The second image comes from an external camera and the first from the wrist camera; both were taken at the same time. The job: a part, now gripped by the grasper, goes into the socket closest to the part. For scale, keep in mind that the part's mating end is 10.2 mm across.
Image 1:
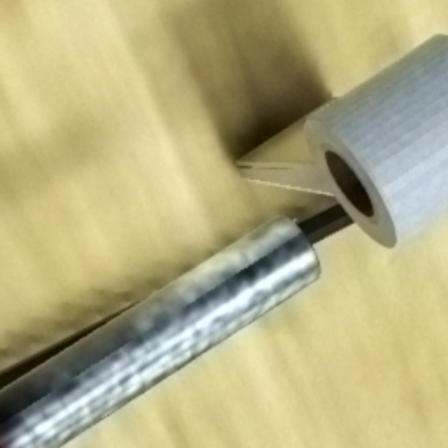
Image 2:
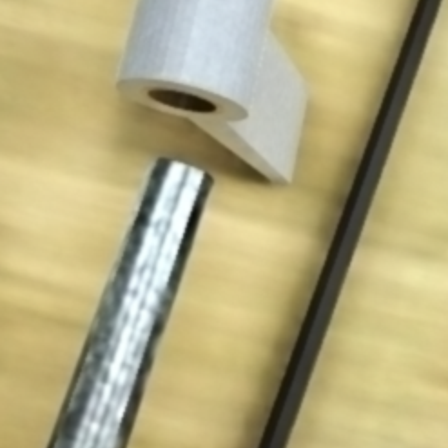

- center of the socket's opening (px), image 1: (349, 183)
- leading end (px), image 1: (298, 246)
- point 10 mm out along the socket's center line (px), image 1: (290, 222)
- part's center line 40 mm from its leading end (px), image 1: (52, 403)
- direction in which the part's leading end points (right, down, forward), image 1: [0.83, -0.47, 0.29]
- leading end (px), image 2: (182, 170)
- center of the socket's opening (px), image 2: (182, 101)
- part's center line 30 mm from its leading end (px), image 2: (114, 370)
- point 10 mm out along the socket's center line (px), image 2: (167, 163)
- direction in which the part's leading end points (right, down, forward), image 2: [0.29, -0.88, 0.38]
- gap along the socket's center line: 10.9 mm
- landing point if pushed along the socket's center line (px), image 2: (198, 101)
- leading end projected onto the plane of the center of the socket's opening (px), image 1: (362, 203)
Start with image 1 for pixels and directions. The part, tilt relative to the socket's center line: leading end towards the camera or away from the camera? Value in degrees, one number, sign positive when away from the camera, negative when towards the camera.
8
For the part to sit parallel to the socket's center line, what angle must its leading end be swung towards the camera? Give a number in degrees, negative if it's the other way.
8
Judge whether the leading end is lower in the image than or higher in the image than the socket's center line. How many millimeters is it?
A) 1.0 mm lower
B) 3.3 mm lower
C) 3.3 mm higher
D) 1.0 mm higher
B
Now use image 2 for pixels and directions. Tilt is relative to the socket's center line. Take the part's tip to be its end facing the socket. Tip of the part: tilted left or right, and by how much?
Right by 6°
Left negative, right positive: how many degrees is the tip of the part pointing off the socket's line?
6°
